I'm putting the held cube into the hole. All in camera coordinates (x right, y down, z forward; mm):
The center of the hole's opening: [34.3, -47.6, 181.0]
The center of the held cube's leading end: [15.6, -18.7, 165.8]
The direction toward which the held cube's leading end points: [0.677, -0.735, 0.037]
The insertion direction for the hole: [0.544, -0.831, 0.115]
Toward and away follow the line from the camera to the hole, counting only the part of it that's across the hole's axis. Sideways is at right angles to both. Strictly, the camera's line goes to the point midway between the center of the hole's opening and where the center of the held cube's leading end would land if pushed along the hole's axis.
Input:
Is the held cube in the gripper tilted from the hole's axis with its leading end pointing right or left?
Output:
Right

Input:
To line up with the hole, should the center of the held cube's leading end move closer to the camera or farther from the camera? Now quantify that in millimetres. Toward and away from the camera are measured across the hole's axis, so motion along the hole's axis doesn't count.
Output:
11.2 mm farther

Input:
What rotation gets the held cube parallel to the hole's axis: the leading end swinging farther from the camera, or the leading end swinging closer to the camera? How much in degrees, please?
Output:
4° farther
